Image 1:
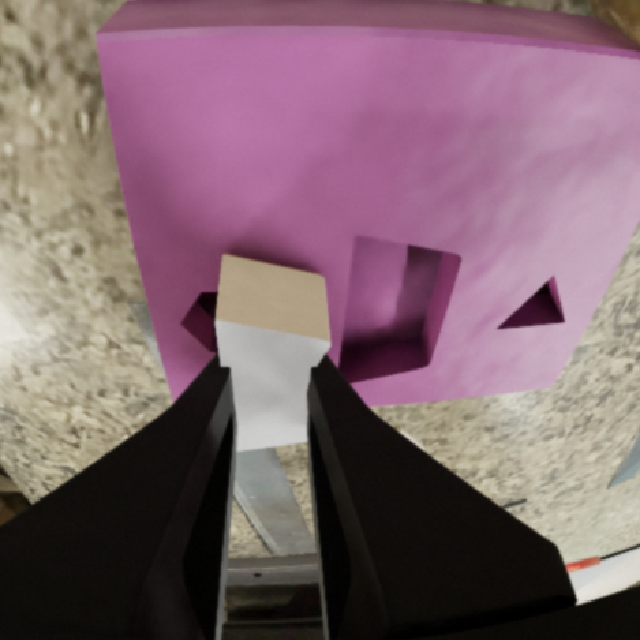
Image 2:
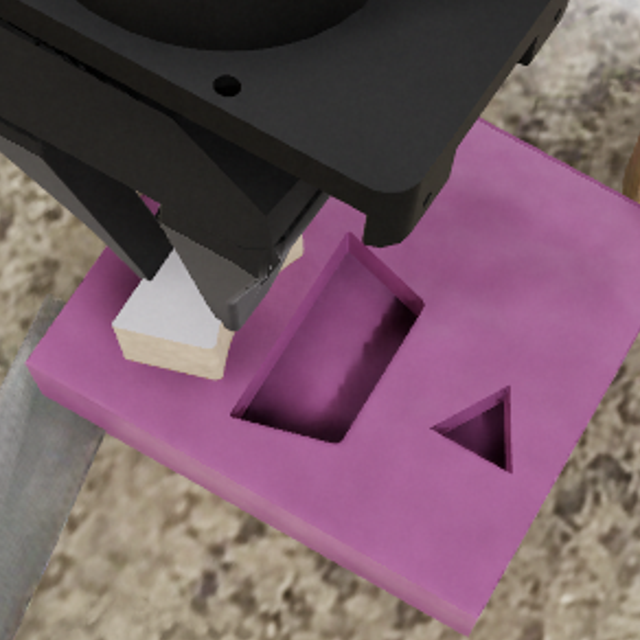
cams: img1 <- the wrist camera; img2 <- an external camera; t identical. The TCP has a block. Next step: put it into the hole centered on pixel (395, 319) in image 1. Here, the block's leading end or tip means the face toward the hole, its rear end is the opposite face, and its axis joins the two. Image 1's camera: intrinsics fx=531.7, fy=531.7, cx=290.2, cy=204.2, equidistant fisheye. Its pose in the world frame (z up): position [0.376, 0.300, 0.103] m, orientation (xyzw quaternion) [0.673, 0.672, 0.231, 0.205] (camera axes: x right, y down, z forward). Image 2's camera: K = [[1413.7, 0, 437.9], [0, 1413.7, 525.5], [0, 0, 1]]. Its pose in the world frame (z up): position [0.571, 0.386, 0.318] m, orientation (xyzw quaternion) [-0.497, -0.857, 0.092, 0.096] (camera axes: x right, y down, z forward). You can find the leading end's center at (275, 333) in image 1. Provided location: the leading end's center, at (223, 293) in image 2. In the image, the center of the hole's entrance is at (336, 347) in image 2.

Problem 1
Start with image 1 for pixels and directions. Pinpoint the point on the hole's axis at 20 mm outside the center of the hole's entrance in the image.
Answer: (411, 390)

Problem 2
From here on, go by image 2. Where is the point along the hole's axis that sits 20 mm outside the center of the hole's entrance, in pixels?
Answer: (337, 311)

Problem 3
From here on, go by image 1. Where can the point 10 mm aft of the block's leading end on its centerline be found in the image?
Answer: (275, 367)

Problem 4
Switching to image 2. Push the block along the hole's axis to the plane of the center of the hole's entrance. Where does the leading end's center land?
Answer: (223, 295)

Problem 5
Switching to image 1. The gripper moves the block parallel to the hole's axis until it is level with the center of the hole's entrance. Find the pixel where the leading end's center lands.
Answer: (275, 329)

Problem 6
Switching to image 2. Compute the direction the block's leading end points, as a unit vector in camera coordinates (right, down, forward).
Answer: [-0.06, 0.27, 0.96]

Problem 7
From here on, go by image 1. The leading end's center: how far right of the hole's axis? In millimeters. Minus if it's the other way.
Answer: -27.9

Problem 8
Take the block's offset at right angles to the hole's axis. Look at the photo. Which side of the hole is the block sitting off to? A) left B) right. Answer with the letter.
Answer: A

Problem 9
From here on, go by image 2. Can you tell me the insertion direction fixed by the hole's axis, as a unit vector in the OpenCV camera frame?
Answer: [-0.07, 0.25, 0.96]

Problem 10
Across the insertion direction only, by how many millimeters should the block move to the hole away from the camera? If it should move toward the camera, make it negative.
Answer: -14.3 mm

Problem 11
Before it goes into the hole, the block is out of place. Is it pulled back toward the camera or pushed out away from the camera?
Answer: Pushed out
